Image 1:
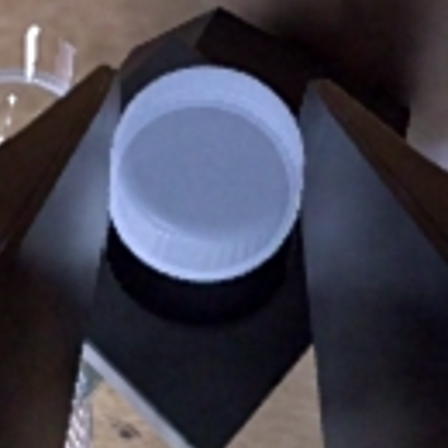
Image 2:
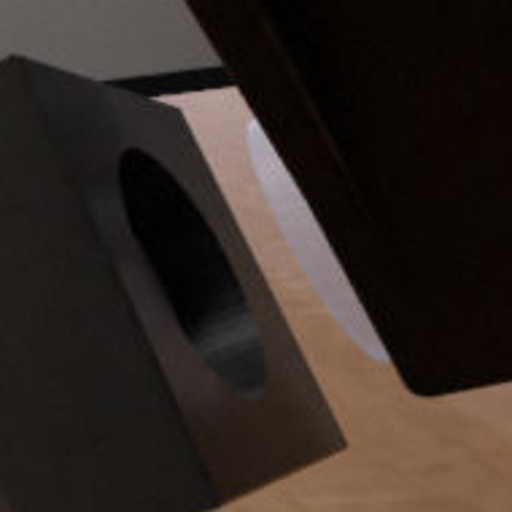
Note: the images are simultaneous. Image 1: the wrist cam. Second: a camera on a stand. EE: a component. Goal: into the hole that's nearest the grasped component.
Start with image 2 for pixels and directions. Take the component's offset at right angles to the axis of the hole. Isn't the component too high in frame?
No

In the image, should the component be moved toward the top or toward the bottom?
Top

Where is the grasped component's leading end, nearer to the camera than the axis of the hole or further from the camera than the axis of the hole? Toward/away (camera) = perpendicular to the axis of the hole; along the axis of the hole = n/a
Further
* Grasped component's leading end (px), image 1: (202, 185)
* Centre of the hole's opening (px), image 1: (200, 229)
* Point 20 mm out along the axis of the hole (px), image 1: (208, 184)
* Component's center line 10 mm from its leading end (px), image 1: (207, 159)
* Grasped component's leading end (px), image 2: (319, 237)
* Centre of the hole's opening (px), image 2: (193, 268)
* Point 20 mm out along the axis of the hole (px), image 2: (376, 194)
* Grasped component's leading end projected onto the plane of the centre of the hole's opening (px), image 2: (205, 281)
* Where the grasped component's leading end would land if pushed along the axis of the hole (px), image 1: (198, 213)

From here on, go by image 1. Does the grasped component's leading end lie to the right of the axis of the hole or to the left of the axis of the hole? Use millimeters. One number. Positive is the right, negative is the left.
-1
